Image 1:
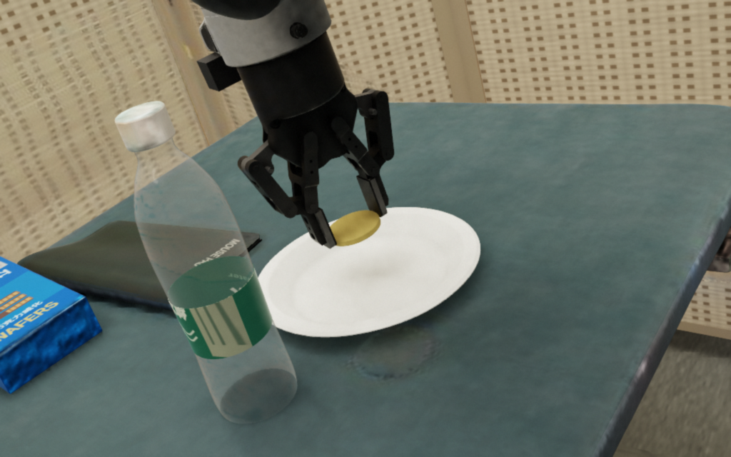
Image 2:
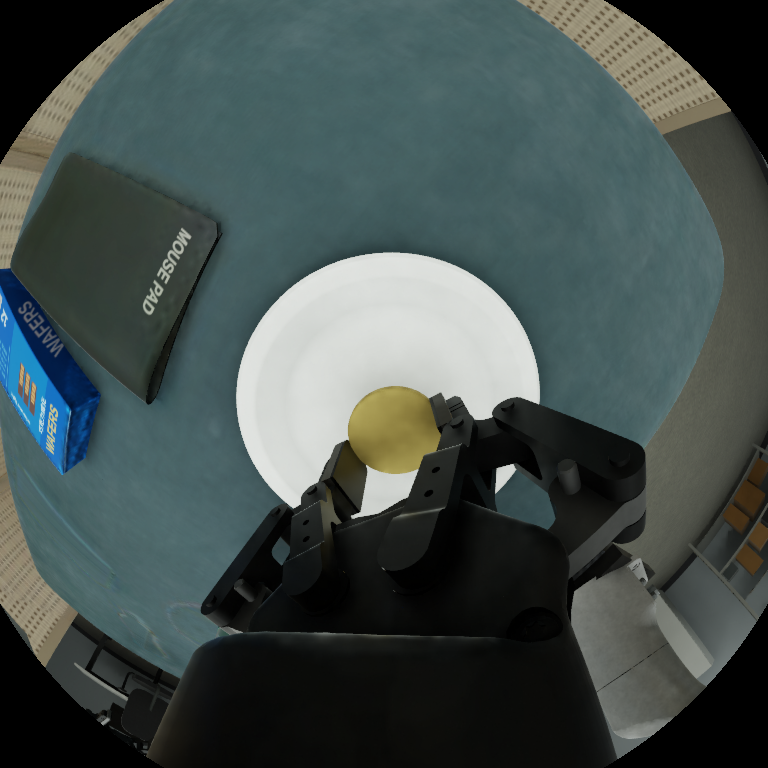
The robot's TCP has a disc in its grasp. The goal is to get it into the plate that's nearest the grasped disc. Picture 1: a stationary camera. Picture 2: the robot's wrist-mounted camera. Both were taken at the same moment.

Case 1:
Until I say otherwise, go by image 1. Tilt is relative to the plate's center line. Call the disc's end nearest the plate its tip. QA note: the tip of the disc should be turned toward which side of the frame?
Left

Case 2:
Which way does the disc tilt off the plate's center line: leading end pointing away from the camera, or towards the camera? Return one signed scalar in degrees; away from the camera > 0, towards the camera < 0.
0

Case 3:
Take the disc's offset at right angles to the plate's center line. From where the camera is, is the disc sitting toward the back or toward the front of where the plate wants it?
back

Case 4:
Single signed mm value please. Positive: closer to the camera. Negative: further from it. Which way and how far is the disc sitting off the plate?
-8
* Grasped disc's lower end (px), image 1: (354, 230)
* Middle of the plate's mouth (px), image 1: (364, 262)
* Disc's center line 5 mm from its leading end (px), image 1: (352, 225)
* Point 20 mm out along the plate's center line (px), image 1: (359, 242)
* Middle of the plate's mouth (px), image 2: (394, 422)
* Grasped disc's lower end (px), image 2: (395, 429)
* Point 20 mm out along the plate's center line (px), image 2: (396, 436)
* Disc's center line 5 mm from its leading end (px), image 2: (395, 434)
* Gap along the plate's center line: 28 mm
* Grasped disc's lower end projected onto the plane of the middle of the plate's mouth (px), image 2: (391, 410)
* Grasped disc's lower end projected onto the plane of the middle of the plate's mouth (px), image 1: (362, 257)

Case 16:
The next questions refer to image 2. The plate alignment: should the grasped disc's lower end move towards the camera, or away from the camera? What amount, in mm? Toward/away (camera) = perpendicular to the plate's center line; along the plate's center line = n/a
8 mm away

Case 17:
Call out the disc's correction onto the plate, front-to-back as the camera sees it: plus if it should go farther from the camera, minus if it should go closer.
+8 mm
